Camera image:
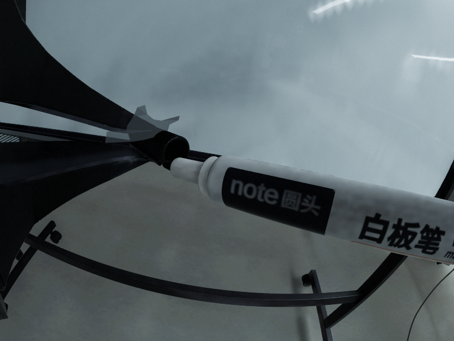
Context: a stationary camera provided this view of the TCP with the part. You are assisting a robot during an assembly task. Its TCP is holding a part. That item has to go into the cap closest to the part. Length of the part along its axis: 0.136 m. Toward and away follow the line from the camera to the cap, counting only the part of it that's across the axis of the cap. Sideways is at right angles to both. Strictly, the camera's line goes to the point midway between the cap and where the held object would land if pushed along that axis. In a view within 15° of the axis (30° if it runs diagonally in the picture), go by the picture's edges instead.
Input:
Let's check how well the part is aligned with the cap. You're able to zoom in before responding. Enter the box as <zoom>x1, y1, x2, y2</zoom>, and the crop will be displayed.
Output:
<zoom>100, 90, 240, 230</zoom>
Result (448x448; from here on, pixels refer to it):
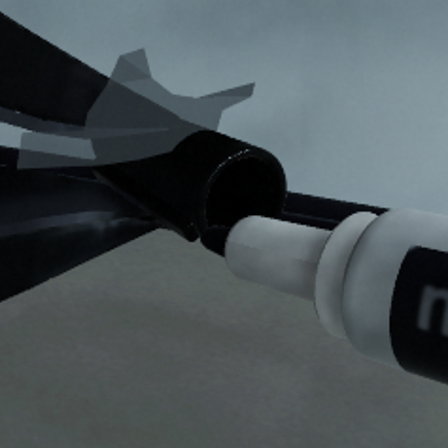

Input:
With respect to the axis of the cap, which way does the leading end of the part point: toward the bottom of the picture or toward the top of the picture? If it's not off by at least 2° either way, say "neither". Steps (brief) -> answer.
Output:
Leading end at [203, 235]
20 mm back along its center line: [333, 269]
If it were straight, that would be at [312, 306]
The difference has a component of 42.3 px toward the top of the picture
At about 9.92 px/mm, that's 42.3 / 9.92 = 4.3 mm
Its rear end leans asin(4.3 / 20) = 12° that way, so its leading end points toward the bottom of the picture
So: down

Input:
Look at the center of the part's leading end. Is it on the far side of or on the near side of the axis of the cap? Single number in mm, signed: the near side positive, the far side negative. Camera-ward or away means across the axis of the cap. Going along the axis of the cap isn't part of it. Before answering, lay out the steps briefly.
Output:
Leading end at [203, 235], cap at [245, 201]
Gap along the axis ≈ 2.7 mm
Pushed straight in, it lands at [191, 228]
Its miss has a component of 32.9 px to the near side
Scale that way ≈ 6.03 px/mm
Offset = 32.9 / 6.03 = 5.5 mm
So: 5.5

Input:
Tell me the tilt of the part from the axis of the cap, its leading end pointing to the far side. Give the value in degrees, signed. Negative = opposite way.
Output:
-2

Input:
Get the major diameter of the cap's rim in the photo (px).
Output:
91

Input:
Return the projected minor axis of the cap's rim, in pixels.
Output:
67

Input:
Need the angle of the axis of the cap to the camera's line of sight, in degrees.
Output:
42

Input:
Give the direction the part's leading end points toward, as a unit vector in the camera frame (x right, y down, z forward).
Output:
[-0.84, -0.19, 0.51]
